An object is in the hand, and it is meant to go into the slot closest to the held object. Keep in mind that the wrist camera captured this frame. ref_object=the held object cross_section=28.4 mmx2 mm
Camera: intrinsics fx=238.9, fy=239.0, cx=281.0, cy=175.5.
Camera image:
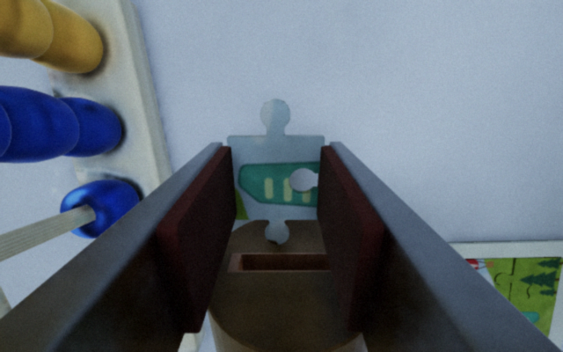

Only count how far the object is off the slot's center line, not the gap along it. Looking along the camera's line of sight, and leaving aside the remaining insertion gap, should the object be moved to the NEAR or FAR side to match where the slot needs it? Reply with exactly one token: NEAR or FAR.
NEAR

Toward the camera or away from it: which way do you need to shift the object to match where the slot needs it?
Toward

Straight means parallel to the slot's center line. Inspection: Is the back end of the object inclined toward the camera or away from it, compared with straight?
The back end is inclined 2° away from the camera.

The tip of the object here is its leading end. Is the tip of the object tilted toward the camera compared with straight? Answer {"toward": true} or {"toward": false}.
{"toward": true}

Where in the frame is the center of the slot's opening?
x=290, y=261

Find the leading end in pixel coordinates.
x=277, y=242

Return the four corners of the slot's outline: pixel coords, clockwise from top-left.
x=241, y=254, x=340, y=253, x=344, y=270, x=237, y=270

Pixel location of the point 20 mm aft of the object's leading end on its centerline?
x=276, y=192

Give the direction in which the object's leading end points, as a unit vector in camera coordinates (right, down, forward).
[0.00, 0.92, 0.40]

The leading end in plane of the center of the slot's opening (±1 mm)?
yes

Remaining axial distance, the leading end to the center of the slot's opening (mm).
1 mm

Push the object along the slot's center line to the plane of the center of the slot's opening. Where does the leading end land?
x=277, y=244

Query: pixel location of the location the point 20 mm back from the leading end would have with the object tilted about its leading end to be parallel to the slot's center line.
x=275, y=193

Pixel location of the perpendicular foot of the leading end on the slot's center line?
x=290, y=260
